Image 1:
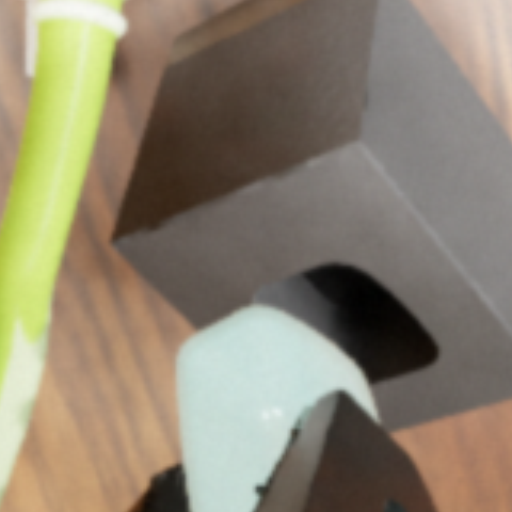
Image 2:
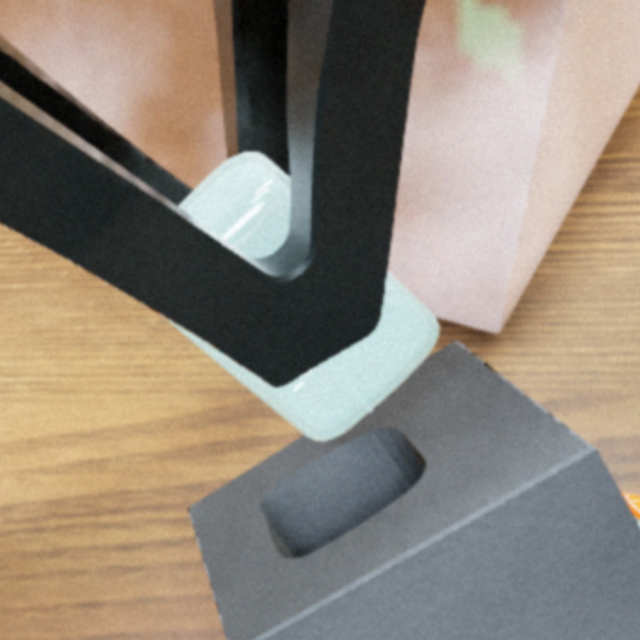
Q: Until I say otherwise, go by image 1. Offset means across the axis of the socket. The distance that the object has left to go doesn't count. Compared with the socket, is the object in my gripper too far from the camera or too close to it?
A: It's too close to the camera.

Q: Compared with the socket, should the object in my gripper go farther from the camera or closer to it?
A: It should go farther from the camera.

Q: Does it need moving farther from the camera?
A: Yes.

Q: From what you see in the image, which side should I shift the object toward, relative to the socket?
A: The right

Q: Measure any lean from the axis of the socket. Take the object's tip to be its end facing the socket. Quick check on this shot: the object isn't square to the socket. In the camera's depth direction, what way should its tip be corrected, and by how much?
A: Away from the camera, 2°

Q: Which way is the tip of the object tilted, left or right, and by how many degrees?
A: Left, 16 degrees

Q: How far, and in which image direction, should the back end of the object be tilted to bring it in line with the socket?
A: 16° to the left

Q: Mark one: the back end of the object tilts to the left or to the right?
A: right
